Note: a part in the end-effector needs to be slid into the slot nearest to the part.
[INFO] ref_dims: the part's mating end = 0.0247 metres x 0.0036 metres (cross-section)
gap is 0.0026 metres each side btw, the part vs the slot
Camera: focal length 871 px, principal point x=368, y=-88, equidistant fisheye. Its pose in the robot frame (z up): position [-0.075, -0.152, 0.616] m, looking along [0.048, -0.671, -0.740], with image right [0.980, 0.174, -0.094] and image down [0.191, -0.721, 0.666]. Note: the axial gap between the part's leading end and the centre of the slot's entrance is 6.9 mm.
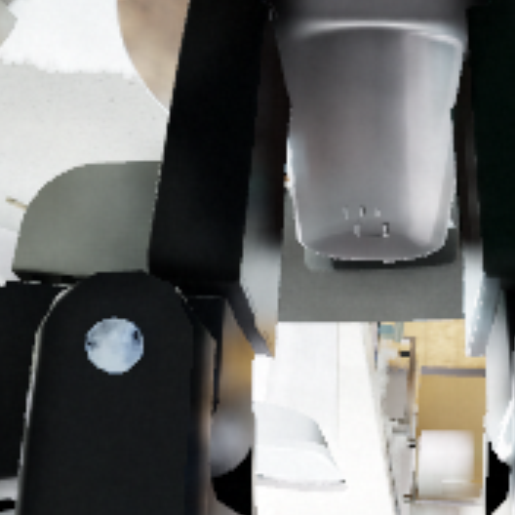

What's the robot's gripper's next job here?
Swing the part's rear end 14° down in the image and 15° away from the camera, pivoting on its leading end. Then slide it straight in.
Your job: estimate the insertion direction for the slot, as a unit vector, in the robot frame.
[0.40, -0.82, -0.40]
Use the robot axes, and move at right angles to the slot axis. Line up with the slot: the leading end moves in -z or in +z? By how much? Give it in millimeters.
-z, 1.3 mm
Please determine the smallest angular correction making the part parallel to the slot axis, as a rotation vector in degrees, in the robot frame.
[13, -1, 16]
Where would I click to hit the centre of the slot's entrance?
x=378, y=246
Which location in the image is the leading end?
x=370, y=252
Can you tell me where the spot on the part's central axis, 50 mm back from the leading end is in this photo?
x=374, y=160
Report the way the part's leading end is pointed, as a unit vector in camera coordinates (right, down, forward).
[-0.01, 0.59, 0.81]
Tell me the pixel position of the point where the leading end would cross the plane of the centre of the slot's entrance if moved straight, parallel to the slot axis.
x=381, y=254
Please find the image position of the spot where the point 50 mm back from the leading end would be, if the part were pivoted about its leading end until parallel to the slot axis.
x=257, y=232
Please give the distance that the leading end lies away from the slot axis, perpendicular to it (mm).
1.6 mm
